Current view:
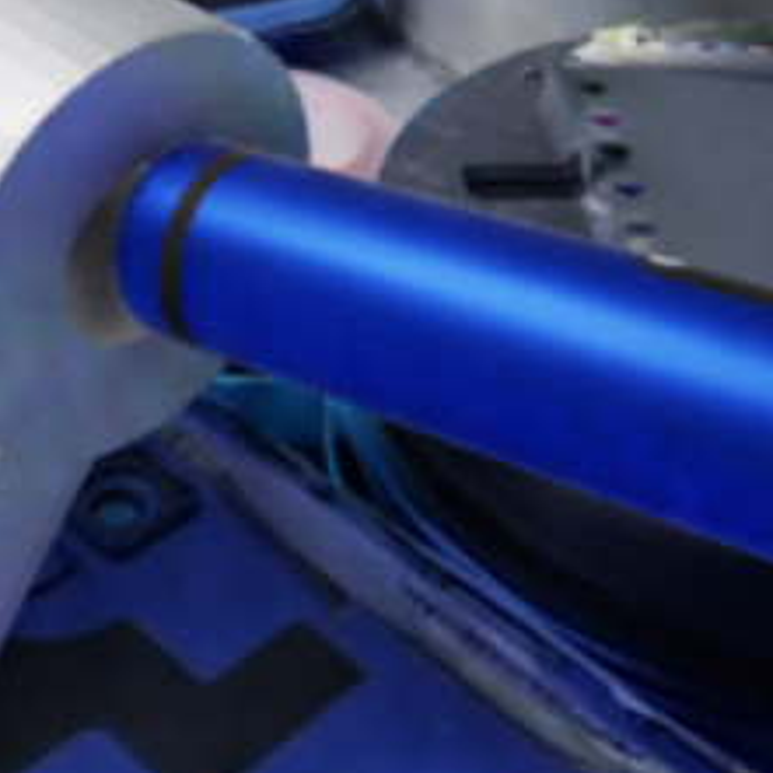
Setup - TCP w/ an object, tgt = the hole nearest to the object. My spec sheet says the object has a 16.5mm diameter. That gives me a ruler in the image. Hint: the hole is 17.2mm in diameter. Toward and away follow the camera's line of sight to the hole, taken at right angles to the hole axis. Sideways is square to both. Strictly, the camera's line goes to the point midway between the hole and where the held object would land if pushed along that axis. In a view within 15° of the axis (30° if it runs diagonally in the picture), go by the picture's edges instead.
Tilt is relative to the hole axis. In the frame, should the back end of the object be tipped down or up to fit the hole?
down
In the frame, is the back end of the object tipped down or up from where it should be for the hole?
up
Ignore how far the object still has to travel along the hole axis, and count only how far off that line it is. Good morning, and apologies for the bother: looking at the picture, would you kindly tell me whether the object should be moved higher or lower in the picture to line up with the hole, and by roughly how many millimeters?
Lower, by 2.7 mm
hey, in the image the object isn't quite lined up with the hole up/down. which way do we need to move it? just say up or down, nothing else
down
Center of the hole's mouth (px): (143, 253)
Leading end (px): (171, 232)
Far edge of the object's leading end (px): (221, 265)
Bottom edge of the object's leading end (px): (131, 322)
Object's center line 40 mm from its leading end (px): (619, 373)
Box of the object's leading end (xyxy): [103, 135, 234, 328]
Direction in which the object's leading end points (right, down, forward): [-0.74, -0.19, 0.64]
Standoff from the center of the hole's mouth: 2.2 mm
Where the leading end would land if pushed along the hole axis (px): (153, 220)
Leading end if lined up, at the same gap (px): (161, 265)
